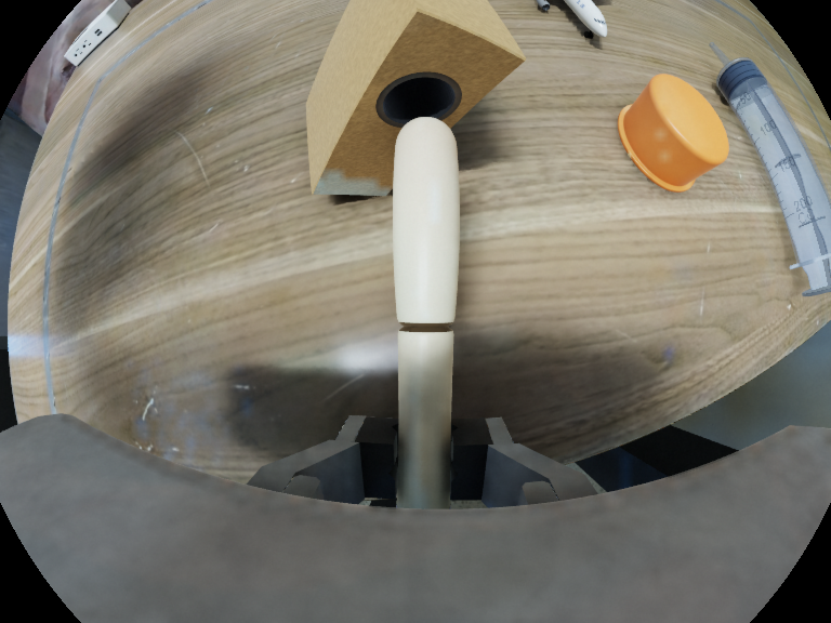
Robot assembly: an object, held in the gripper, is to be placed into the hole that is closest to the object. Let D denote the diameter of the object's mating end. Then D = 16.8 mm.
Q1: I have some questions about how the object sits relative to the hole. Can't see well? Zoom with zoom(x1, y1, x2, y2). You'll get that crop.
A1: zoom(330, 10, 660, 340)
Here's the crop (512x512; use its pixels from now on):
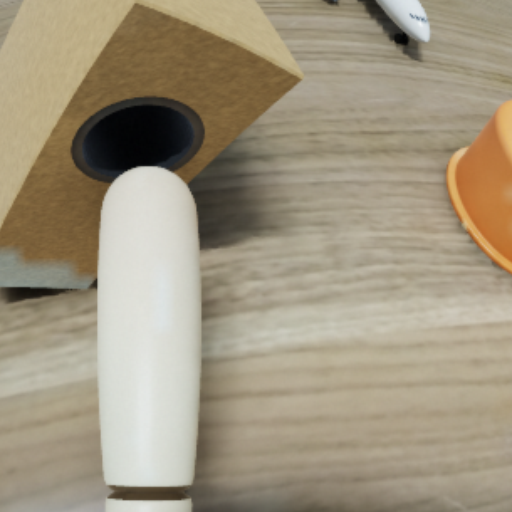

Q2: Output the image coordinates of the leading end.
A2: (148, 174)

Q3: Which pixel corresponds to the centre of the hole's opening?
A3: (138, 144)

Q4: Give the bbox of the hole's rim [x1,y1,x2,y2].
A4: [82, 104, 194, 178]

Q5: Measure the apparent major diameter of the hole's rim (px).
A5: 114 px

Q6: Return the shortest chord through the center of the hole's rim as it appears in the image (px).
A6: 71 px

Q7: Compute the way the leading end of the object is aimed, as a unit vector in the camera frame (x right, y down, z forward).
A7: [0.01, -1.00, -0.01]

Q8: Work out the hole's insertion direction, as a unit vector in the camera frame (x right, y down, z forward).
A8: [-0.19, -0.98, 0.08]

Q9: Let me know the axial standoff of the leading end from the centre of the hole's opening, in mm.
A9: 7.6 mm

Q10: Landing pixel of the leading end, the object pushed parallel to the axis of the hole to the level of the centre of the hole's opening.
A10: (140, 144)

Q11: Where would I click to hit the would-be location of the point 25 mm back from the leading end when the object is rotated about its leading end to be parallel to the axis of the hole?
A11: (180, 294)

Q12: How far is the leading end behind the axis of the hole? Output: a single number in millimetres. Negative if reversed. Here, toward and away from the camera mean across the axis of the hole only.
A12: 0.3

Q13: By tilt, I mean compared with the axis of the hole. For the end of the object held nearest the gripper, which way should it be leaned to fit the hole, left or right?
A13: right

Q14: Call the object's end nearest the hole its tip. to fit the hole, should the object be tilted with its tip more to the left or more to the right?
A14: left

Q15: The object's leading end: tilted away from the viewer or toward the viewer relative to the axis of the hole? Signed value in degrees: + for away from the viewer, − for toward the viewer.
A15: -3

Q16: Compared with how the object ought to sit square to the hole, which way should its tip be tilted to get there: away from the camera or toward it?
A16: Away from the camera
